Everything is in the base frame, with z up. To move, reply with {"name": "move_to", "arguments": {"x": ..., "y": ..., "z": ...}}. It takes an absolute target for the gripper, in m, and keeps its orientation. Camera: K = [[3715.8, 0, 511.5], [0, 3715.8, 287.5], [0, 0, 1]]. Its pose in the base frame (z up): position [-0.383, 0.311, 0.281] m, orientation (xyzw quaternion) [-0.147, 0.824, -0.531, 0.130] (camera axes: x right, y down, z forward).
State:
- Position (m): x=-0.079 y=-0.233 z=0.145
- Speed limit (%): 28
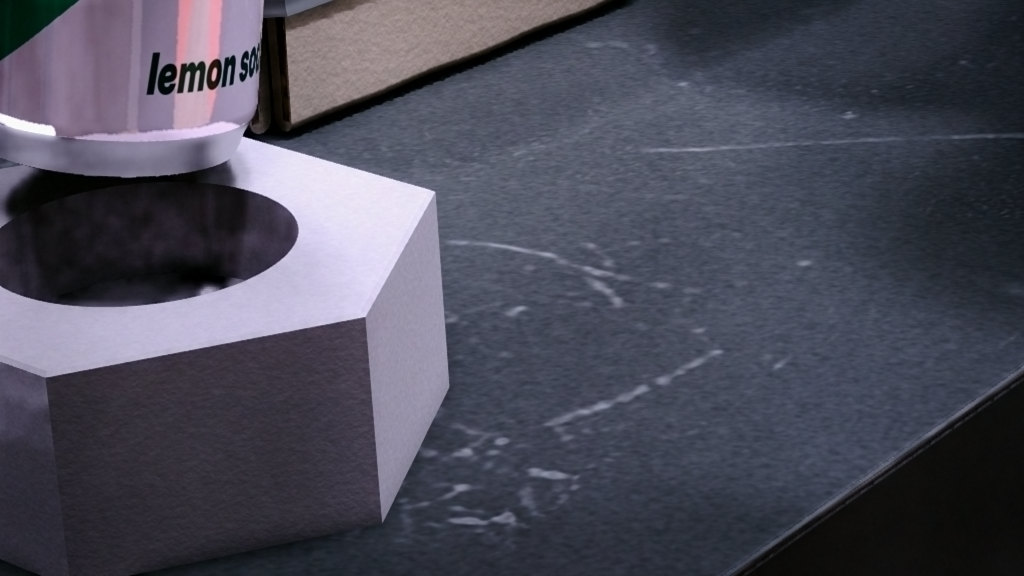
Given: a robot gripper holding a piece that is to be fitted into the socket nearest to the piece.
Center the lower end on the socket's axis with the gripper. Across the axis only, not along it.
{"name": "move_to", "arguments": {"x": -0.096, "y": -0.213, "z": 0.145}}
